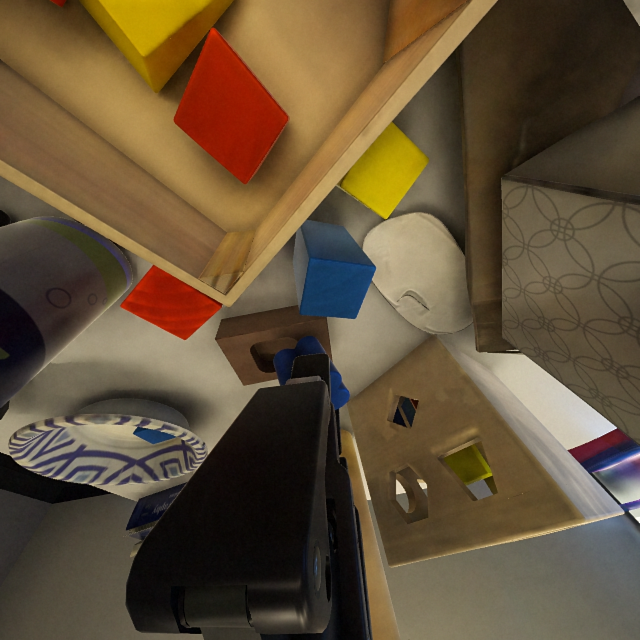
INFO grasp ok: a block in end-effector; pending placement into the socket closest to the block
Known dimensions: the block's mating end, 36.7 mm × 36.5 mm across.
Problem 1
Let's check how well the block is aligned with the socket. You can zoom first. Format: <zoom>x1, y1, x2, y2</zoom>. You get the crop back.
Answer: <zoom>200, 270, 360, 430</zoom>
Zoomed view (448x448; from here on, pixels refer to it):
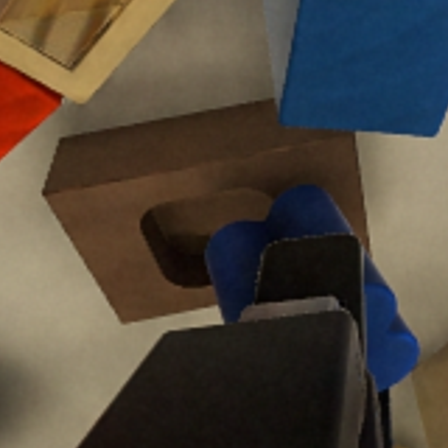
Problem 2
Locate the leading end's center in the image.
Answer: (283, 253)
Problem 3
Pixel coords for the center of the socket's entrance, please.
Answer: (217, 241)
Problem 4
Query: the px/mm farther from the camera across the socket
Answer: 2.4
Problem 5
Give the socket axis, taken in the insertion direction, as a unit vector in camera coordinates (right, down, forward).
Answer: [-0.14, -0.62, 0.77]
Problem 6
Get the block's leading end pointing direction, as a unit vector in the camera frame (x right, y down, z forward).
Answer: [-0.37, -0.43, 0.82]
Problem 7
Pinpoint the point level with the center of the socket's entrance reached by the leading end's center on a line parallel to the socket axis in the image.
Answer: (280, 223)
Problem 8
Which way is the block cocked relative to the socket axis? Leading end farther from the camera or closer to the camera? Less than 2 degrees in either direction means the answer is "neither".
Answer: farther
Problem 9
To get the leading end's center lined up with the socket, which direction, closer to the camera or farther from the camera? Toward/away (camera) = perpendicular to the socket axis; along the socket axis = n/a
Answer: farther
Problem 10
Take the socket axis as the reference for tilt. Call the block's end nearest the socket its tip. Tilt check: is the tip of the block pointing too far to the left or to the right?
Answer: left
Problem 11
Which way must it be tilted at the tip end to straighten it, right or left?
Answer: right
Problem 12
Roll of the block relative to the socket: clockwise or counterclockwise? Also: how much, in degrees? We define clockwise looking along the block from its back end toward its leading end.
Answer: 12 degrees counterclockwise
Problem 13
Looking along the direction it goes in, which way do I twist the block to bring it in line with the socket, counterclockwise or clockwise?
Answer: Twist it 12° clockwise.
